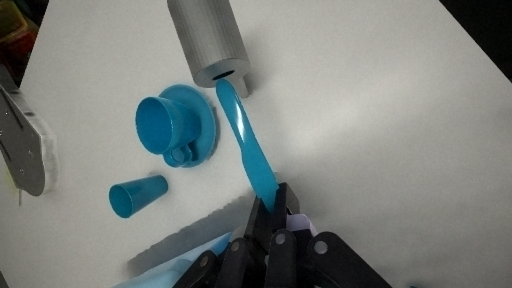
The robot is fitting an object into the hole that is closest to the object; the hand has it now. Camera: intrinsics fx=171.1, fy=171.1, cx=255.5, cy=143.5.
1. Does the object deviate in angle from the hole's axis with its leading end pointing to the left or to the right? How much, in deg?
left, 5 degrees

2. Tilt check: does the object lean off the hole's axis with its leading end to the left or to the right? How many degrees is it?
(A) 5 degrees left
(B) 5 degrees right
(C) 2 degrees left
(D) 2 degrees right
A

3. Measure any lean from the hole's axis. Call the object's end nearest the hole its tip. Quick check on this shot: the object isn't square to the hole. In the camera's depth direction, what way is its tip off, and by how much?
Toward the camera, 4°

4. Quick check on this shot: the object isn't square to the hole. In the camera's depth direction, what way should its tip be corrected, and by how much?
Away from the camera, 4°

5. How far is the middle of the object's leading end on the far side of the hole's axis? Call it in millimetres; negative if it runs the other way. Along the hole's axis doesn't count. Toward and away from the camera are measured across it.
0.0
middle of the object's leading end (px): [219, 79]
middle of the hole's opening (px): [223, 75]
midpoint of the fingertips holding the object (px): [278, 196]
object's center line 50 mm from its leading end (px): [252, 152]
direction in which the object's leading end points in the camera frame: [-0.40, -0.91, -0.11]
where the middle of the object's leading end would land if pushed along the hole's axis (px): [218, 76]
